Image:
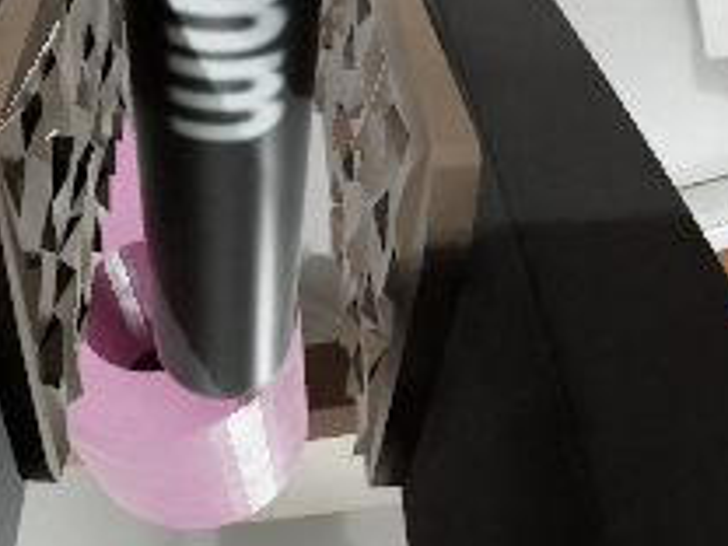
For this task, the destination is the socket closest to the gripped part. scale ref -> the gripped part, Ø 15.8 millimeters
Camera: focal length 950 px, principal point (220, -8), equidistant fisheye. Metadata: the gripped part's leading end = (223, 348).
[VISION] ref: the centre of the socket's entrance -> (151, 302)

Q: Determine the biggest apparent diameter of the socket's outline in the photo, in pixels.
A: 153

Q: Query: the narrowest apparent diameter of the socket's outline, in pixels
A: 132

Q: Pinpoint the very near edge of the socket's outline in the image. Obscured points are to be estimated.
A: (169, 369)

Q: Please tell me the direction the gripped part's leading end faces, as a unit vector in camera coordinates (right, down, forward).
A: [0.00, 0.80, 0.59]

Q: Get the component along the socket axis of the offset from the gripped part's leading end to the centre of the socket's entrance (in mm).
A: 2.0

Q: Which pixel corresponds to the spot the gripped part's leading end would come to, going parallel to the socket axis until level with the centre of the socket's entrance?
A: (224, 355)

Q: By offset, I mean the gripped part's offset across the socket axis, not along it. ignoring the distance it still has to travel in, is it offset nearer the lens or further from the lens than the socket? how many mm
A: nearer the lens, 9.9 mm

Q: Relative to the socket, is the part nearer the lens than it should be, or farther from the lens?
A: Nearer

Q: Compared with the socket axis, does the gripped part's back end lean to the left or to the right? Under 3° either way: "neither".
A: Right

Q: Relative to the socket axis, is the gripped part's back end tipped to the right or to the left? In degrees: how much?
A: 7° right

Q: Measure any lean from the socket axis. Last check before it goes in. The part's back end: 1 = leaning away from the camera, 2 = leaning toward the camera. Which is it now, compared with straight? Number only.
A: 1

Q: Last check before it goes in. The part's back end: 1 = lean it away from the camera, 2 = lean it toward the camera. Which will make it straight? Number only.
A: 2
